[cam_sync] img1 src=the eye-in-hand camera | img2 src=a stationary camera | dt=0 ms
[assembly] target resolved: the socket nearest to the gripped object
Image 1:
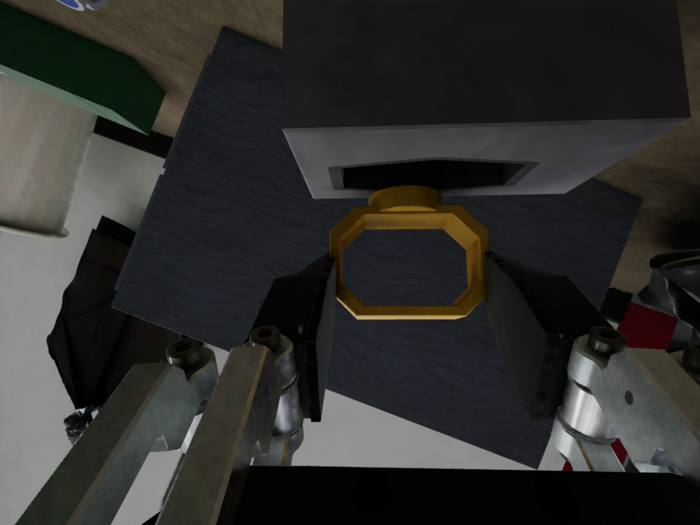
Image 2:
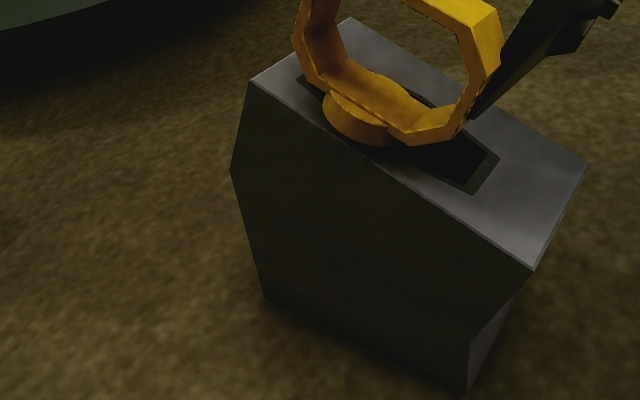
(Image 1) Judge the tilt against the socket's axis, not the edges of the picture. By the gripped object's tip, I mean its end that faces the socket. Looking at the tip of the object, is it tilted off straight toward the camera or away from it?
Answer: Away
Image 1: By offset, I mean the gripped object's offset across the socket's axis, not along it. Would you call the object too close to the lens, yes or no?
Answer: No
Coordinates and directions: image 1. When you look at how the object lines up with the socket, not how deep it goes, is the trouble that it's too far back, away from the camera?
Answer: Yes
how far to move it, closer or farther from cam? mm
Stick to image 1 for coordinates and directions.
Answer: closer, 10.6 mm
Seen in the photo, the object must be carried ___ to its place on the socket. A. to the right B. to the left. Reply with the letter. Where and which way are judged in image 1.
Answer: A
